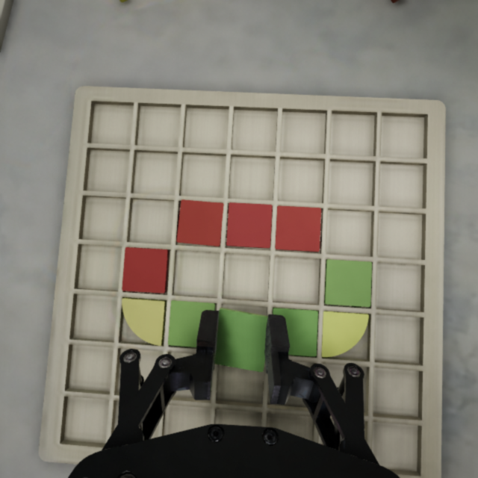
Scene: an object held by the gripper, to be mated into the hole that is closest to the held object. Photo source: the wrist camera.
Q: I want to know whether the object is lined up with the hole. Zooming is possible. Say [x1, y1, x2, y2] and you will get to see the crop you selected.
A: [180, 290, 290, 400]
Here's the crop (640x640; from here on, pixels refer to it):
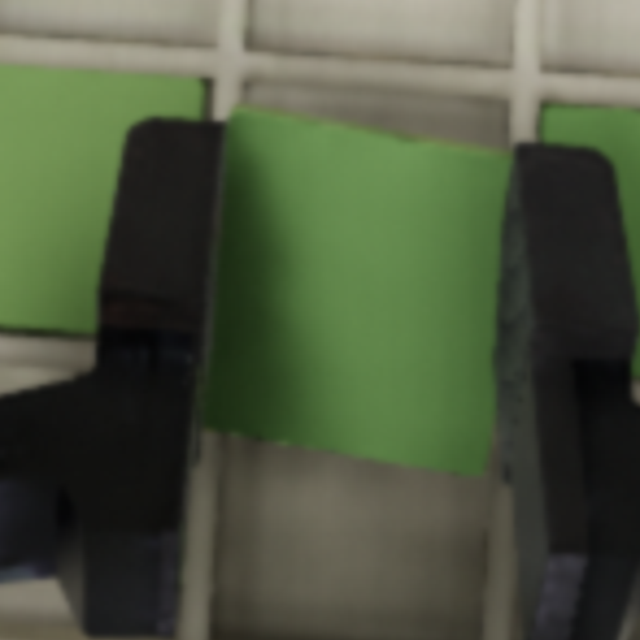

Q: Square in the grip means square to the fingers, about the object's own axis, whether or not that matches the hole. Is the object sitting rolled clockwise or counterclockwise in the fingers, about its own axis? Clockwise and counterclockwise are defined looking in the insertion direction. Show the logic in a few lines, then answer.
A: Across its leading end, its midline runs from (203, 254) to (506, 307)
Square in the fingers, that would run from (200, 270) to (508, 290)
So it's rolled about 6° clockwise
Answer: clockwise

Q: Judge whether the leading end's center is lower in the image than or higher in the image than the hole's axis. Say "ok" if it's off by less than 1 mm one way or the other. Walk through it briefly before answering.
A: Leading end at (355, 280), hole at (368, 225)
Gap along the axis ≈ 25.5 mm
Pushed straight in, it lands at (362, 209)
Its miss has a component of 15.7 px up in the image
Scale that way ≈ 10.27 px/mm
Offset = 15.7 / 10.27 = 1.5 mm
Answer: higher

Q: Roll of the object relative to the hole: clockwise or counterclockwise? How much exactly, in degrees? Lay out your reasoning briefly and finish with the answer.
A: Across its leading end, its midline runs from (203, 254) to (506, 307)
Matched to the hole, that would run from (200, 272) to (508, 289)
So it's rolled about 7° clockwise
Answer: clockwise, 7°

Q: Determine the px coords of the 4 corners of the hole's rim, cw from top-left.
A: (241, 79), (512, 97), (497, 373), (224, 353)

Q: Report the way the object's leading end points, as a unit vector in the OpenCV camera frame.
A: [-0.03, 0.07, 1.00]

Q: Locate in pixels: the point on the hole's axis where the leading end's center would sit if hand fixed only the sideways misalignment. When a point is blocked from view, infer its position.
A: (361, 299)
